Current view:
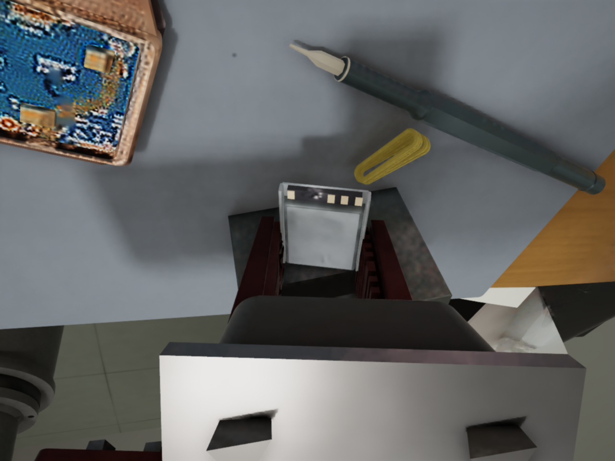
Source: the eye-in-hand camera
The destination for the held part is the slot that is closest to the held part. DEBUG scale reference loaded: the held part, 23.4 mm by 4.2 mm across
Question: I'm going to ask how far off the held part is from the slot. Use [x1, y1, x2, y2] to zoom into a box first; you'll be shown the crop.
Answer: [230, 140, 430, 340]
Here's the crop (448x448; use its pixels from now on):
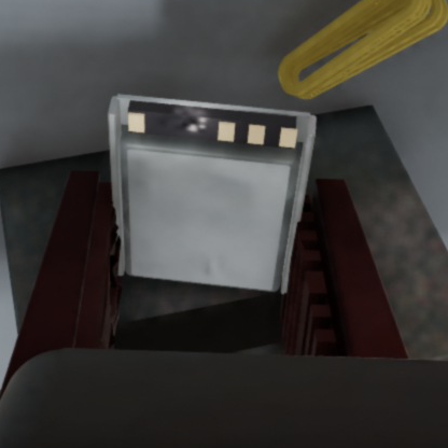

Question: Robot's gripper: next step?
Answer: Twist the held part 20° counterclockwise, as seen from its back end. Move the held part 0.38 cm toward the camera. Then push it straight in.

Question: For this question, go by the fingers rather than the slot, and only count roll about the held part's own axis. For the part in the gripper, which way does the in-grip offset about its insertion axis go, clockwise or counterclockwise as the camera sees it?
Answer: clockwise
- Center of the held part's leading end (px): (202,278)
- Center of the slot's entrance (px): (202,332)
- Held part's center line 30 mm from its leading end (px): (211,120)
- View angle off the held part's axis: 36°
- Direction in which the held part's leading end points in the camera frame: [-0.01, 0.65, 0.76]

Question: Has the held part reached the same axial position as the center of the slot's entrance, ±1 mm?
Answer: No
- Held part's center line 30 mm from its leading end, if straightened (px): (203,121)
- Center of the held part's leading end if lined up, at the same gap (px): (202,301)
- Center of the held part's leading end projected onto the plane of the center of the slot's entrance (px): (202,309)
